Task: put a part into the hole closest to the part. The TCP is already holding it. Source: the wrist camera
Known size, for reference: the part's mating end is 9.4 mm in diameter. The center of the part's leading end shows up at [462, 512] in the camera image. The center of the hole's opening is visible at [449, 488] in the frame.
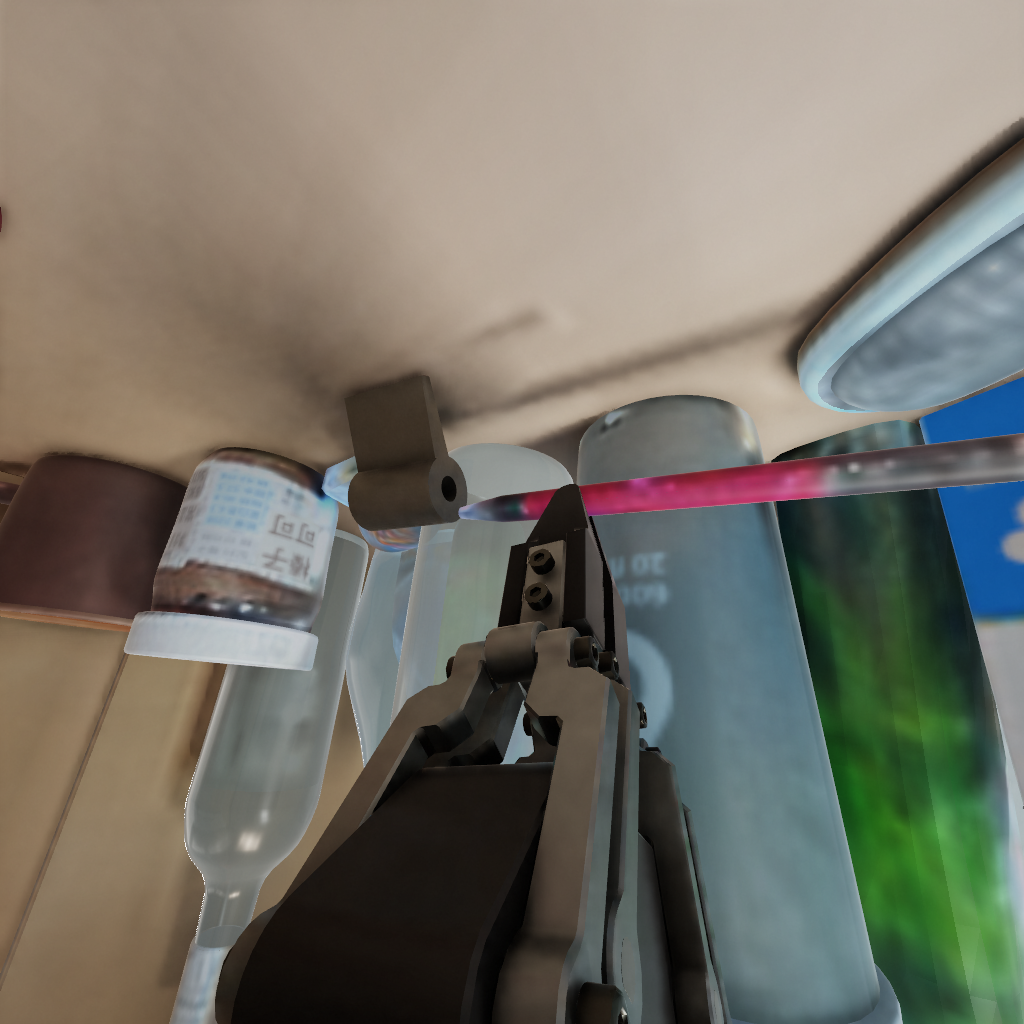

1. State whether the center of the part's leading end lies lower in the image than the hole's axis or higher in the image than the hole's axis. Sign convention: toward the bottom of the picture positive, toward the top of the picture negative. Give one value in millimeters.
9.7
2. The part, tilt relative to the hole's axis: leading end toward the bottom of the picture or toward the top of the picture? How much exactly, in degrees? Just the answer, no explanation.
Up, 1°
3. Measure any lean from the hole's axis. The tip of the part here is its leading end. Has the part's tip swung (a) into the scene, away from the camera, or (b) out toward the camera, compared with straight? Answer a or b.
a
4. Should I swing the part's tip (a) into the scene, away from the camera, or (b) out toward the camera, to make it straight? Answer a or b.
b
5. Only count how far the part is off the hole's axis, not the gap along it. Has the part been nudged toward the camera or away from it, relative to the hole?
Toward it
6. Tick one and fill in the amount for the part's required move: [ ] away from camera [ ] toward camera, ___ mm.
Away from camera, 3.0 mm
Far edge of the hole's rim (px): [456, 488]
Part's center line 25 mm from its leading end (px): [519, 507]
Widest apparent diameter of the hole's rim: 26 px
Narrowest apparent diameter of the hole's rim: 15 px
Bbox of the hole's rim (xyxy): [441, 475, 456, 501]
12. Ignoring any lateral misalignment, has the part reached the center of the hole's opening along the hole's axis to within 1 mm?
No
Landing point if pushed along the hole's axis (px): [448, 514]
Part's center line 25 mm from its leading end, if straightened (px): [522, 505]
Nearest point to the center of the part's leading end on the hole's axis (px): [462, 486]
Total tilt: 5°
